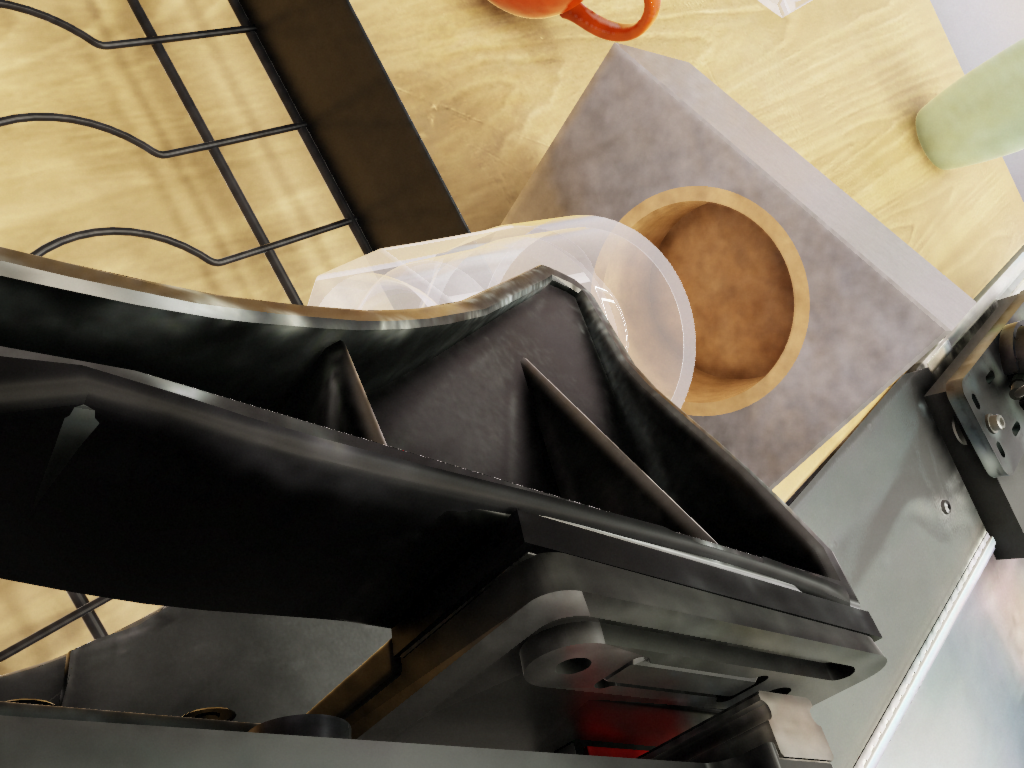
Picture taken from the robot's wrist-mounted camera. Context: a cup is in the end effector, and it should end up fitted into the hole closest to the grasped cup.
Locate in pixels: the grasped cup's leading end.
(578, 342)
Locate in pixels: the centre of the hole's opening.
(691, 304)
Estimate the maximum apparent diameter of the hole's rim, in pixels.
202 px
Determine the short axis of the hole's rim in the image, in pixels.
190 px
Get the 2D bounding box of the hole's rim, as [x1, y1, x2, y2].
[602, 201, 794, 402]
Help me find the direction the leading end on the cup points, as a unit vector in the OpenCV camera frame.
[0.58, -0.13, 0.80]
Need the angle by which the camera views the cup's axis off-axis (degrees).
31.5 degrees
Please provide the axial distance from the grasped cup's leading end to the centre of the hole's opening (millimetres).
66.4 mm
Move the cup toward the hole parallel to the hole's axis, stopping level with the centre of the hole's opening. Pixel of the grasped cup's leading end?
(683, 307)
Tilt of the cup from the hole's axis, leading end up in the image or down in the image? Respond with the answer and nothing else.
Down
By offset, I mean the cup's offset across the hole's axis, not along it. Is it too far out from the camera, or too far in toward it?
Too far out from the camera, 2.8 mm.
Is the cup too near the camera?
No
